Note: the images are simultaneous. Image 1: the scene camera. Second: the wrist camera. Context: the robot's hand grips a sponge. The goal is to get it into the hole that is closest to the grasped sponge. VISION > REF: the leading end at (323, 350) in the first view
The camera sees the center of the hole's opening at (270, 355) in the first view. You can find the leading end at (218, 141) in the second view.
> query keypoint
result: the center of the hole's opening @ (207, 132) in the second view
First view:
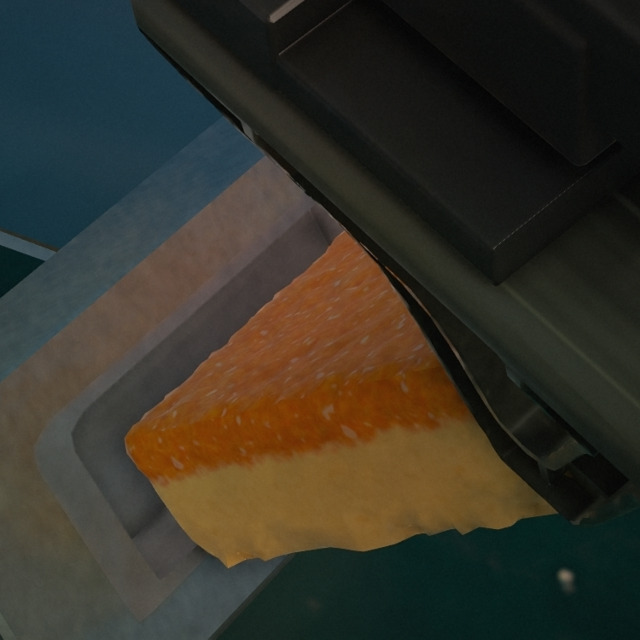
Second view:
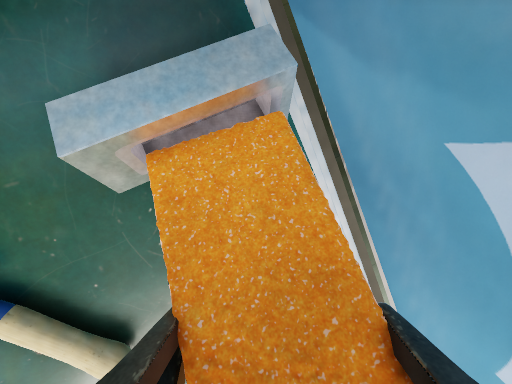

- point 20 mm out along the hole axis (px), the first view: (378, 332)
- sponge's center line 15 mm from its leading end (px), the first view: (393, 333)
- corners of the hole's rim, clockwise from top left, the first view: (62, 429), (370, 152), (447, 293), (156, 586)
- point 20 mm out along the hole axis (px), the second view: (223, 165)
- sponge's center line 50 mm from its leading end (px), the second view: (249, 233)
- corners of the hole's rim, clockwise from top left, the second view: (127, 148), (271, 91), (269, 120), (149, 170)
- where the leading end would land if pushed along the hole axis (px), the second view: (214, 132)
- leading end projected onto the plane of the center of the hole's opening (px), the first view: (292, 357)

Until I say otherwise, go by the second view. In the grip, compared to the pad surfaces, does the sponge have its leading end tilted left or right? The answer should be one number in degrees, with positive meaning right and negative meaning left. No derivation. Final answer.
-18

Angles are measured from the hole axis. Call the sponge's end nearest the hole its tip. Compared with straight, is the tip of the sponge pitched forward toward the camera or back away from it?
The tip is pitched back away from the camera.

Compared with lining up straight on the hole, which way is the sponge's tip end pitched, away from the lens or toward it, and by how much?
Away from the lens, 5°

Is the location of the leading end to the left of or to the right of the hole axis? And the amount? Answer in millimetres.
right, 3 mm

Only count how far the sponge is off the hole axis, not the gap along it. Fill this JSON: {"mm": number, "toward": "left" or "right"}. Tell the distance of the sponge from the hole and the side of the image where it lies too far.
{"mm": 3, "toward": "right"}

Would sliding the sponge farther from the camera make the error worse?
Yes

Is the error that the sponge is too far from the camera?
Yes

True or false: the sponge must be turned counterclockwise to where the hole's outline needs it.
False

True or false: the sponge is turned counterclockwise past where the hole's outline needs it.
True
